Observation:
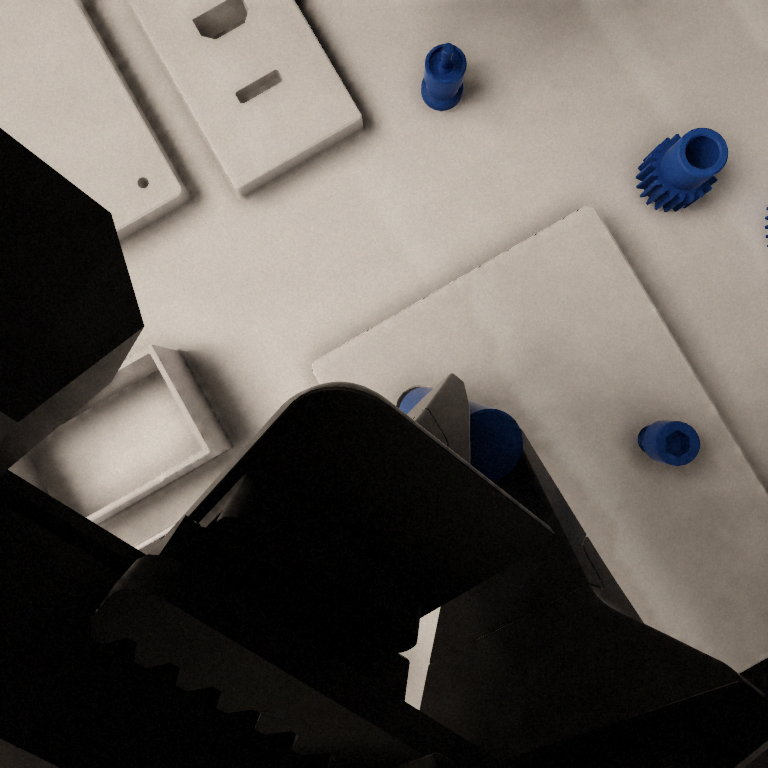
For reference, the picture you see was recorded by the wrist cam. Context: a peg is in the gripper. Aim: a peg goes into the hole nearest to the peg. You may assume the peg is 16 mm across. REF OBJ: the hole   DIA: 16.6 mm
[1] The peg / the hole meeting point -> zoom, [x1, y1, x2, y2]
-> [360, 320, 520, 480]
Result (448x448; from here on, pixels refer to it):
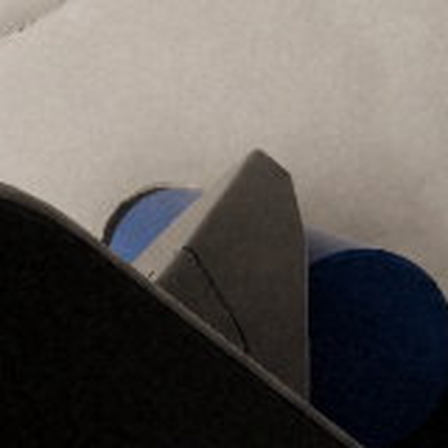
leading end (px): (178, 260)
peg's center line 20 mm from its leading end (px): (237, 290)
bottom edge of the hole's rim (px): (173, 331)
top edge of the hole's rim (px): (173, 182)
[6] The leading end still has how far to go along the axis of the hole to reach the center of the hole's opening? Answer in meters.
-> Hard to tell from nearly end-on: about 0.000 to 0.018 m. A look from the side would settle it.
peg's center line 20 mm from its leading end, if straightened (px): (189, 264)
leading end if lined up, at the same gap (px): (177, 257)
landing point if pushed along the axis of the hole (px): (174, 259)
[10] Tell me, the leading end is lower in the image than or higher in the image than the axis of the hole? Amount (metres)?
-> 0.000 m
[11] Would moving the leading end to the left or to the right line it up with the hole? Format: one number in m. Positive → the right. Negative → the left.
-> 0.000
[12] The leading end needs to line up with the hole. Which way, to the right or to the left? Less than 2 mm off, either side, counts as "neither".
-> neither
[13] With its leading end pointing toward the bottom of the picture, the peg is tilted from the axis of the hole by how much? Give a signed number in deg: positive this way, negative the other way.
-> -7
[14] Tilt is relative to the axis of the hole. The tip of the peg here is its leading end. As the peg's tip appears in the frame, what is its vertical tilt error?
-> Tip tilted up
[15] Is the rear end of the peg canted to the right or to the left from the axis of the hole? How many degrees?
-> 13 deg right
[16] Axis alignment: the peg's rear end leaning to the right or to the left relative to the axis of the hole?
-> right
